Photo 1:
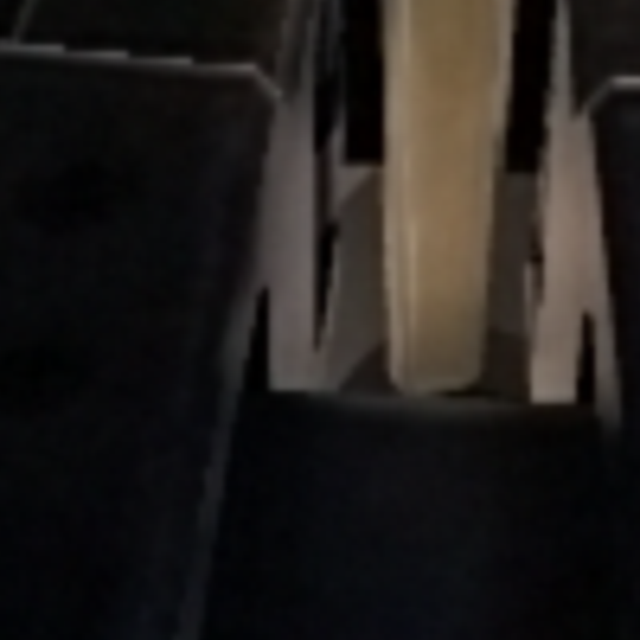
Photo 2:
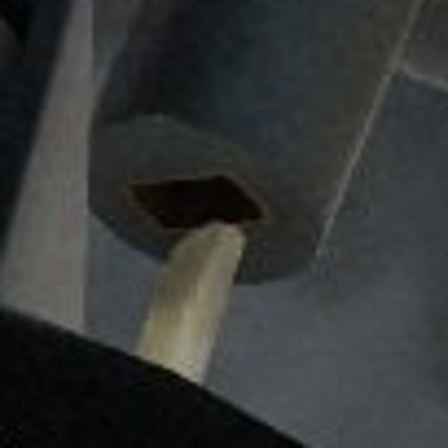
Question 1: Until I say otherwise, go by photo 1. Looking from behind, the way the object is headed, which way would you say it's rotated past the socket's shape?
Counterclockwise.

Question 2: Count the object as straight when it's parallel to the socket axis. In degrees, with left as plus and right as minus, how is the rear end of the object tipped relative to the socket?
+4°

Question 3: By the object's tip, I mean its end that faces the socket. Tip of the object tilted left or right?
Right

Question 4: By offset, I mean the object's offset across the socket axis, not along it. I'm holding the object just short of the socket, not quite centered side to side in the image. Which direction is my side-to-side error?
Leftward.

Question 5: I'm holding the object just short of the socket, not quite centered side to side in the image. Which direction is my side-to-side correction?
Rightward.
